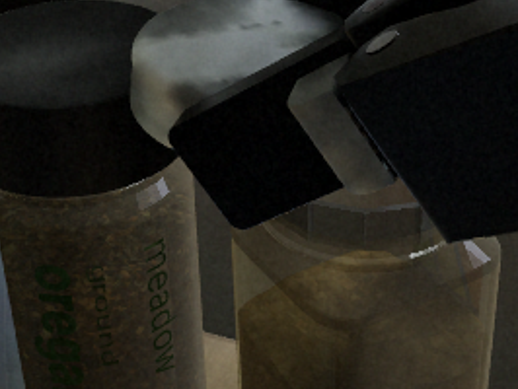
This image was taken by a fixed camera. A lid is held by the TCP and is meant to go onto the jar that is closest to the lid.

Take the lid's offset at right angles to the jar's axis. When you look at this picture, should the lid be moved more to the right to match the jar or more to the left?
right

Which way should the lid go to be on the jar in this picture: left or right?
right

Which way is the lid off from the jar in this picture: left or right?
left

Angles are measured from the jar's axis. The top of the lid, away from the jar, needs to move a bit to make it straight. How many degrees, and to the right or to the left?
5° to the left

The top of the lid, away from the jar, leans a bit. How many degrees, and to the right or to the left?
5° to the right

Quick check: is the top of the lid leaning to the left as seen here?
No.

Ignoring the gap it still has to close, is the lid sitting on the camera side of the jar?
No

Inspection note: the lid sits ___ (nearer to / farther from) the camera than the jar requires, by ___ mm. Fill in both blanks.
Farther from, 4 mm

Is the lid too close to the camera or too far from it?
Too far
